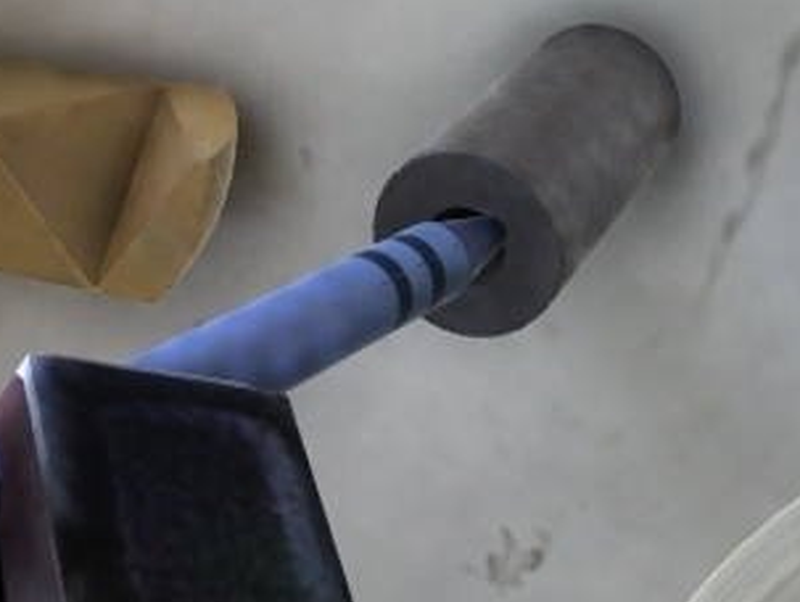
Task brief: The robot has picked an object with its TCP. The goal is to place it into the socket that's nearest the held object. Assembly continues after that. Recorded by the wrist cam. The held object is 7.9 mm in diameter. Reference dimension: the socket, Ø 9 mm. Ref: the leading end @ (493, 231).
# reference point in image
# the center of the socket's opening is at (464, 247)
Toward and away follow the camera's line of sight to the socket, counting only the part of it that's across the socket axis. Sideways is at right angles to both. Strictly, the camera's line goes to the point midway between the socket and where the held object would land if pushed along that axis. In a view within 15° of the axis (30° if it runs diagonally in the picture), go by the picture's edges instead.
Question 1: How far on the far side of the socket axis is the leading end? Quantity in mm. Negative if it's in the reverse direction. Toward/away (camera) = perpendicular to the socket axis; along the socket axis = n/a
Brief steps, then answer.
Leading end at (493, 231), socket at (464, 247)
Gap along the axis ≈ 2.3 mm
Pushed straight in, it lands at (501, 223)
Its miss has a component of 42.5 px nearer to the camera
Scale that way ≈ 8.21 px/mm
Offset = 42.5 / 8.21 = 5.2 mm
Answer: -5.2

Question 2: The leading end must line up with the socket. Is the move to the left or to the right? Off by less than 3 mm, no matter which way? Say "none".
none

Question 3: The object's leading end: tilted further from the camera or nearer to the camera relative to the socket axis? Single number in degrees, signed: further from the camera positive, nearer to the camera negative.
1

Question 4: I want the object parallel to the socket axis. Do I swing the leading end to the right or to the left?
left
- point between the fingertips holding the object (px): (105, 437)
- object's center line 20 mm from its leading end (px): (392, 283)
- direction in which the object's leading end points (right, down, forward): [0.53, -0.22, 0.82]
